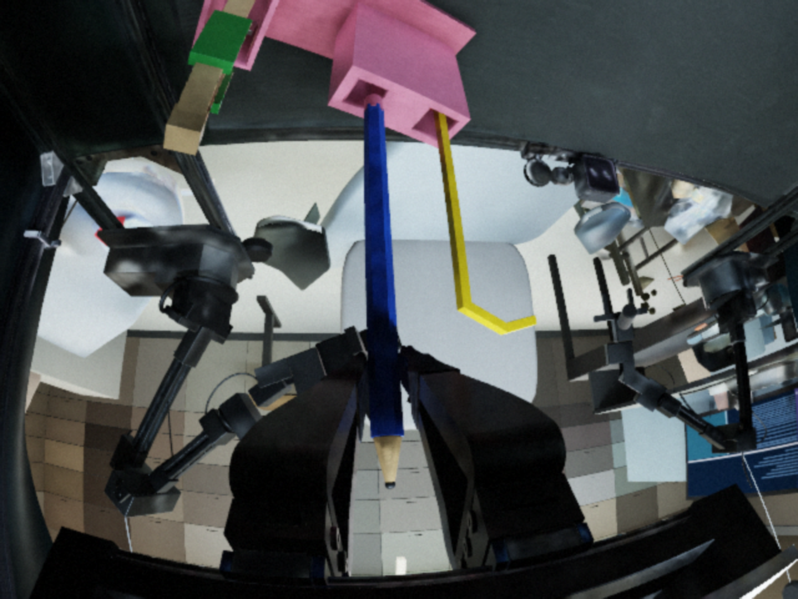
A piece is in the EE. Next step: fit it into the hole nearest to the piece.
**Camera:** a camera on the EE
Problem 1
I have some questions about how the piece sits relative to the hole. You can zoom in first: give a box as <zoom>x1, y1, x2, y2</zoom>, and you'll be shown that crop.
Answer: <zoom>280, 50, 410, 180</zoom>
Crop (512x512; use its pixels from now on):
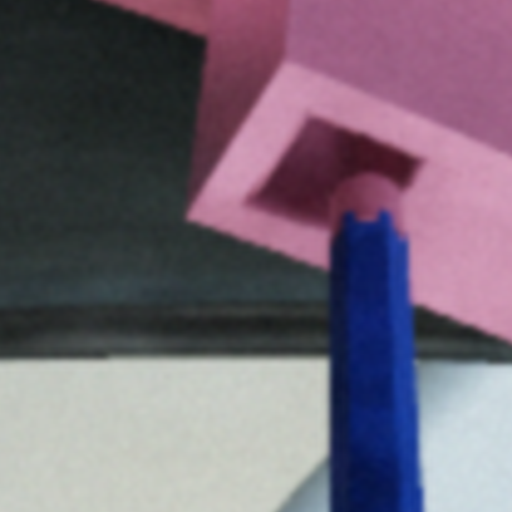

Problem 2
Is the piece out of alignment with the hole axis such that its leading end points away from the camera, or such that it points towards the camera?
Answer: Away

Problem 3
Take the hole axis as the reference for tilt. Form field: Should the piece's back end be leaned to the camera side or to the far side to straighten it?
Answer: The back end should be leaned 5° to the far side.

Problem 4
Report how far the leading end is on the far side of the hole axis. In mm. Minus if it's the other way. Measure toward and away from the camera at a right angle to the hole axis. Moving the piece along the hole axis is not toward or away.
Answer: -0.4

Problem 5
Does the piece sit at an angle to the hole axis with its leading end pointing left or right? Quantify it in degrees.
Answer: Left, 1°

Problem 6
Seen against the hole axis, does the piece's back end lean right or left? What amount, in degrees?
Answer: Right, 1°

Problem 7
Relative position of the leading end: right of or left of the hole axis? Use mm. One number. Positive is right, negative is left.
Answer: 5.0

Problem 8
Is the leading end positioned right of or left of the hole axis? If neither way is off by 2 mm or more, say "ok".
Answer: Right
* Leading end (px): [367, 198]
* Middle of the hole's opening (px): [333, 181]
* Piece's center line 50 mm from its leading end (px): [373, 418]
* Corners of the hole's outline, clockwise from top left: [305, 112], [425, 161], [360, 246], [245, 203]
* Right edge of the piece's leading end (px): [402, 198]
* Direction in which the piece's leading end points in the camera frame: [-0.06, -0.89, 0.45]
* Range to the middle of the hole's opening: 24.4 cm
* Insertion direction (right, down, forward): [-0.04, -0.93, 0.37]
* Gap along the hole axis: 4.6 mm
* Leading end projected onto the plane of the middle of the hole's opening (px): [367, 180]
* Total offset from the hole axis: 5.0 mm
